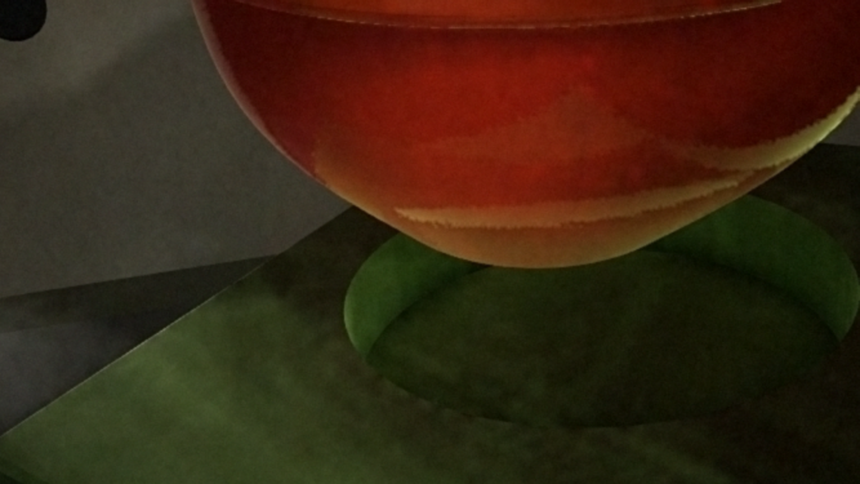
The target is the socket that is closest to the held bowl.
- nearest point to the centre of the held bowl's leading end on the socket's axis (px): [580, 193]
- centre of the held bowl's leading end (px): [532, 183]
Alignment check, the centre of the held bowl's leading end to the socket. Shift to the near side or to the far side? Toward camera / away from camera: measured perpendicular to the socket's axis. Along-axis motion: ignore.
near side
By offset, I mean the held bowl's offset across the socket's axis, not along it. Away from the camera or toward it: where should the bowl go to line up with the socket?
Toward it
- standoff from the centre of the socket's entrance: 15 mm
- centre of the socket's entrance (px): [585, 275]
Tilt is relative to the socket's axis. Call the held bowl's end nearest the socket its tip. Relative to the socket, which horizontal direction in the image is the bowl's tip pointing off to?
Left
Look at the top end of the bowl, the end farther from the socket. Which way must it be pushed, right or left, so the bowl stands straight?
Left
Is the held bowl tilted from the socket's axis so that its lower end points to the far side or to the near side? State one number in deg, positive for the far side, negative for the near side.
7
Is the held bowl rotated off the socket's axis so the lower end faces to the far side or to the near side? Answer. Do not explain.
far side
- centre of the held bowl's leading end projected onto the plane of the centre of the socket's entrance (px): [539, 263]
